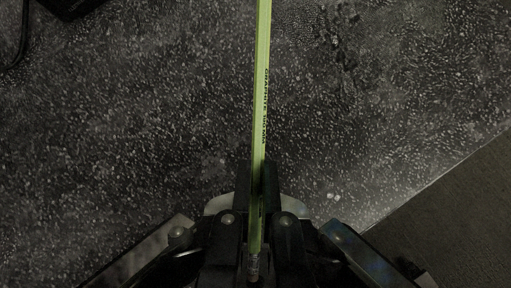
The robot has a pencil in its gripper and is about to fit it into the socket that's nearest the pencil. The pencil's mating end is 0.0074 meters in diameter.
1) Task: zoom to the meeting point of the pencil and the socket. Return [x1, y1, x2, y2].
[200, 188, 300, 288]
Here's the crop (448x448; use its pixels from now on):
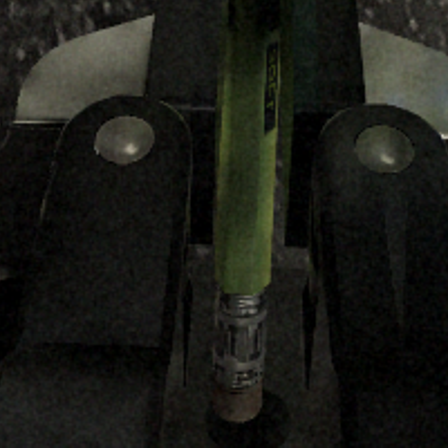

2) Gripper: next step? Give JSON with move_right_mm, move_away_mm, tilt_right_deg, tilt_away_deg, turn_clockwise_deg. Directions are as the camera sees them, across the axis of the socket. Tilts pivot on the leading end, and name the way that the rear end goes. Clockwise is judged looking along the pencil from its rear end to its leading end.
{"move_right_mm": 1.7, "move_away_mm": -0.2, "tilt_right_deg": 1, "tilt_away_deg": -5, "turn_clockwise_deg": 0}

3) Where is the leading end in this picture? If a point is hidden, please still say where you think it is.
x=236, y=406

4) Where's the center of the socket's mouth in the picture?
x=248, y=419

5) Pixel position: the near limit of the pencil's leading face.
x=235, y=424

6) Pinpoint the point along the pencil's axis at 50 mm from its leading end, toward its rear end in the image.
x=250, y=67

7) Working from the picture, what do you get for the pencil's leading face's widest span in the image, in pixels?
49 px

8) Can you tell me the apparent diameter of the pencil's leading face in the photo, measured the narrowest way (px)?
35 px

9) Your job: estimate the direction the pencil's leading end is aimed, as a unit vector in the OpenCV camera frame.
[-0.04, 0.98, 0.17]

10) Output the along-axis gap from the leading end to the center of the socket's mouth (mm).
1.9 mm

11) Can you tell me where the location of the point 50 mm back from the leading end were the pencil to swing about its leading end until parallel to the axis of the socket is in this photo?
x=255, y=81

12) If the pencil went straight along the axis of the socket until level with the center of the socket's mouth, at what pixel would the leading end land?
x=236, y=418

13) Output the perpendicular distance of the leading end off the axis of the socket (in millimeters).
1.7 mm
